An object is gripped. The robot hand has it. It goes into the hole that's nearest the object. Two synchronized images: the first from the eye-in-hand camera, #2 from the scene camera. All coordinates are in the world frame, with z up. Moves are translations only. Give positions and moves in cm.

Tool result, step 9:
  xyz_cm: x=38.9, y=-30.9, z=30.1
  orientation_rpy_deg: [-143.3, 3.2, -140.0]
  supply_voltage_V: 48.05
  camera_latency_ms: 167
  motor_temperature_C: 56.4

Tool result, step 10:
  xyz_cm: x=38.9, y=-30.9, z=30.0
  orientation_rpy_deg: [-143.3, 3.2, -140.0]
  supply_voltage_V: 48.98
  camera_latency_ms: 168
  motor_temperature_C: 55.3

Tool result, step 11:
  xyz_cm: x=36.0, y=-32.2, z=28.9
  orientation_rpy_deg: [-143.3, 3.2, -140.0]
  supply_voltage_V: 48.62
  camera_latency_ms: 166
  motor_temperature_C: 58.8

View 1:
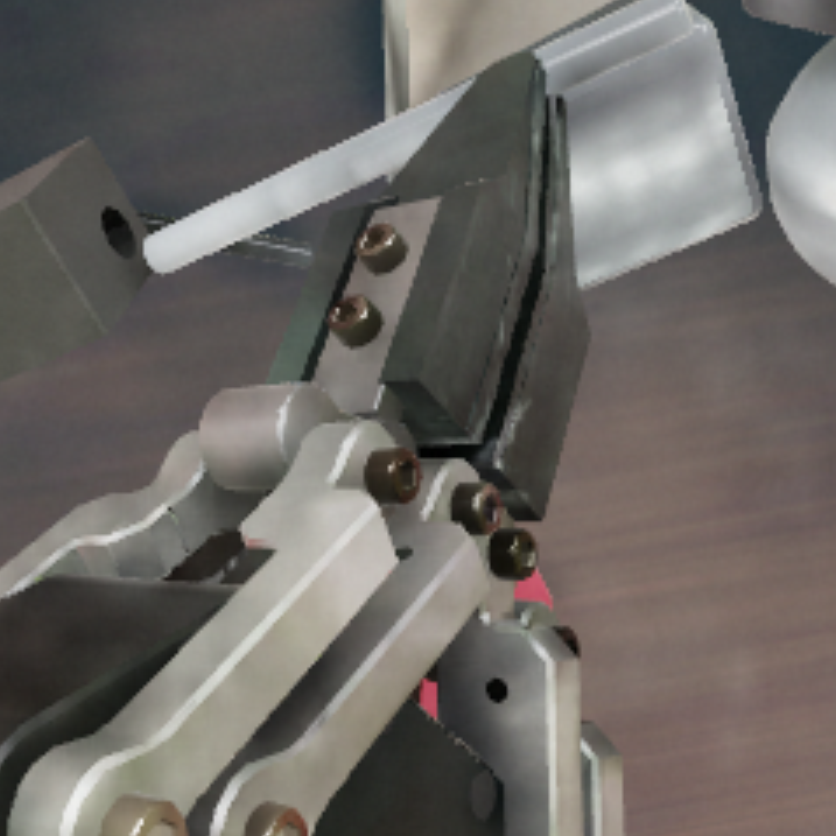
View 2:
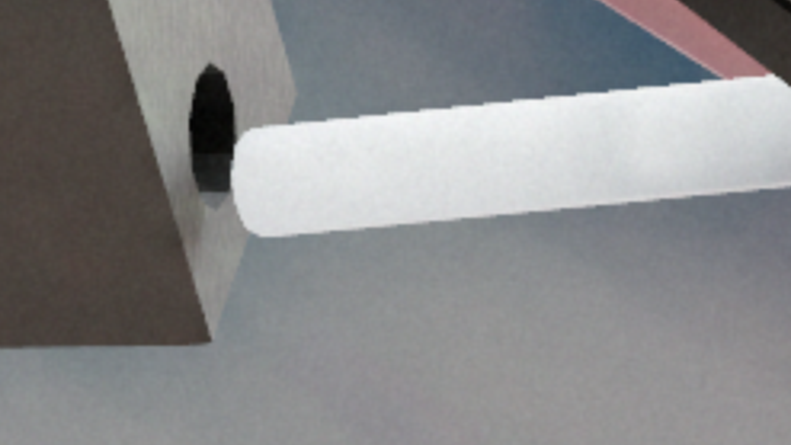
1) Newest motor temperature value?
58.8 C

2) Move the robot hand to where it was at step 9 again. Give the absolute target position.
x=38.9, y=-30.9, z=30.1
